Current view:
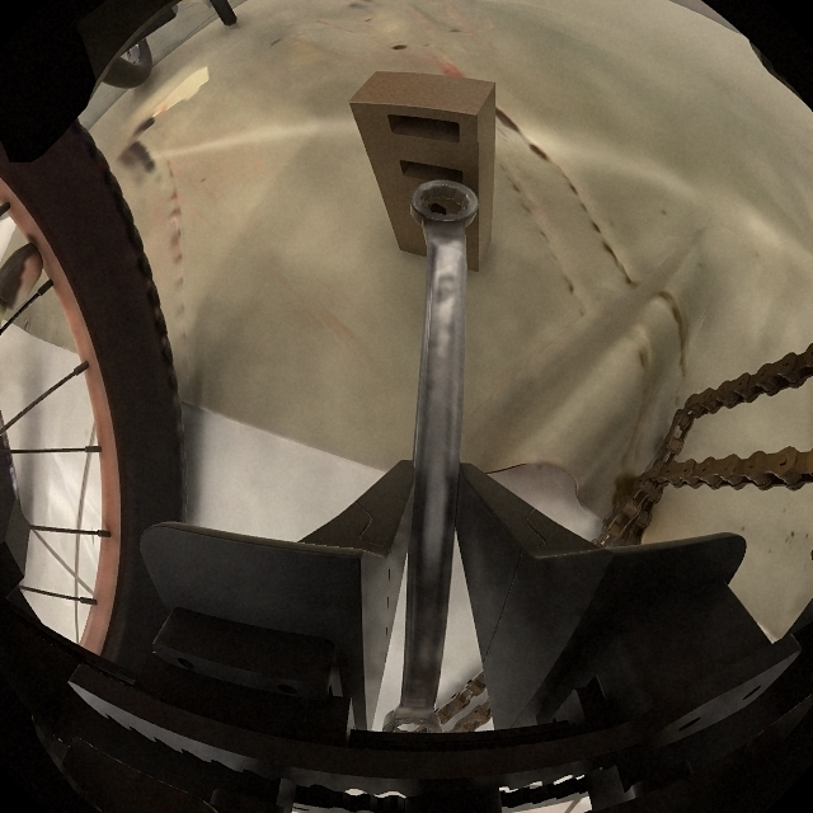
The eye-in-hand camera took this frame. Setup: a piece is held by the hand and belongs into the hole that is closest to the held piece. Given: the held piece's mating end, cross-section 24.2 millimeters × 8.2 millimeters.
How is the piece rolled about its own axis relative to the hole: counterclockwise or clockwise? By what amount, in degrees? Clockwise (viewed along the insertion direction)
Clockwise, 10°
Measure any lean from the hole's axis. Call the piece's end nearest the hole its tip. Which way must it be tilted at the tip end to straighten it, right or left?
right
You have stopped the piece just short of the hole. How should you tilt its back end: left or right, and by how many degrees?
Left, 19°
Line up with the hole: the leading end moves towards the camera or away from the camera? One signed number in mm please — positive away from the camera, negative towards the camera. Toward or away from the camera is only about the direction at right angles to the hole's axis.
+3
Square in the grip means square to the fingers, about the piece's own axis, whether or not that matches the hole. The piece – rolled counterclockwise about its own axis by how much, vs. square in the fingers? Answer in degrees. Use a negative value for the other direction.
+2
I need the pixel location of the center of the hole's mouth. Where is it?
(431, 173)
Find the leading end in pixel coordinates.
(443, 185)
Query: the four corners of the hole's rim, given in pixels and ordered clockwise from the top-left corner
(398, 159), (462, 171), (463, 188), (403, 175)
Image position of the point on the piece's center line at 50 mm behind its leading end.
(440, 308)
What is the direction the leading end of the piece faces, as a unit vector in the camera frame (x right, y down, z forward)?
[0.06, -1.00, 0.07]
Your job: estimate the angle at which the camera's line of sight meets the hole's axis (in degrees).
50°
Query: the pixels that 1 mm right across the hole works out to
2.6
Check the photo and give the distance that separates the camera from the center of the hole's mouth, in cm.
15.1 cm
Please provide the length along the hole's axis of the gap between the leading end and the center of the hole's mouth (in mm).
5 mm
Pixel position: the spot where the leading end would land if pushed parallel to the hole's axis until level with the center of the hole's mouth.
(448, 176)
